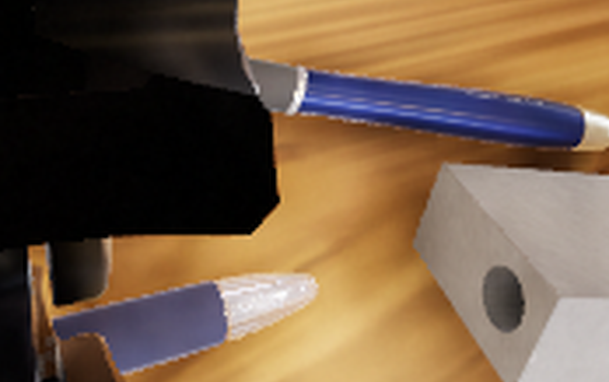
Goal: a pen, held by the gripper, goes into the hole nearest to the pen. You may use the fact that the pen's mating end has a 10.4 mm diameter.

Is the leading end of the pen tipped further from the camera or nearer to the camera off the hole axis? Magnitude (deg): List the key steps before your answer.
If it were straight, the pen would be seen about 67° from end-on
It's seen about 66° from end-on
Its back end leans 67 - 66 = 1° nearer to the camera, so its leading end points further from the camera
So: 1 deg further
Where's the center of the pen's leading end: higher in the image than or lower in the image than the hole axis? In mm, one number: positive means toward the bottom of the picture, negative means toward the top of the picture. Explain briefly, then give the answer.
Leading end at [312, 286], hole at [502, 298]
Gap along the axis ≈ 31.5 mm
Pushed straight in, it lands at [467, 288]
Its miss has a component of 9.6 px toward the top of the picture
Scale that way ≈ 5.96 px/mm
Offset = 9.6 / 5.96 = 1.6 mm
So: -1.6
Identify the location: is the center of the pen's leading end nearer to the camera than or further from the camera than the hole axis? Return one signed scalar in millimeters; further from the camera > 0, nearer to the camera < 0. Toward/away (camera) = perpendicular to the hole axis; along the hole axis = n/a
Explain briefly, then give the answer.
Leading end at [312, 286], hole at [502, 298]
Gap along the axis ≈ 31.5 mm
Pushed straight in, it lands at [467, 288]
Its miss has a component of 33.4 px further from the camera
Scale that way ≈ 3.46 px/mm
Offset = 33.4 / 3.46 = 9.7 mm
So: 9.7
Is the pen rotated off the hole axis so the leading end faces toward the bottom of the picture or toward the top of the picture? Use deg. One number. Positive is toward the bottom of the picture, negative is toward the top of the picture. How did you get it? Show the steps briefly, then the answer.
Leading end at [312, 286]
30 mm back along its center line: [141, 331]
If it were straight, that would be at [138, 283]
The difference has a component of 47.5 px toward the bottom of the picture
At about 6.8 px/mm, that's 47.5 / 6.8 = 7.0 mm
Its back end leans asin(7.0 / 30) = 13° that way, so its leading end points toward the top of the picture
So: -13
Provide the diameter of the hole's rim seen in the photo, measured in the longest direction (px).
69
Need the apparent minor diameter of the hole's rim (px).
41
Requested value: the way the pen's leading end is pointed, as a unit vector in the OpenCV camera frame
[0.92, -0.10, 0.38]
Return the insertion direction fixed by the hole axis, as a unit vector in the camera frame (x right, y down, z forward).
[0.95, 0.11, 0.28]
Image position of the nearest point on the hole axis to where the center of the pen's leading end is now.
[335, 296]
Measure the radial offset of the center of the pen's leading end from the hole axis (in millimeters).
9.8
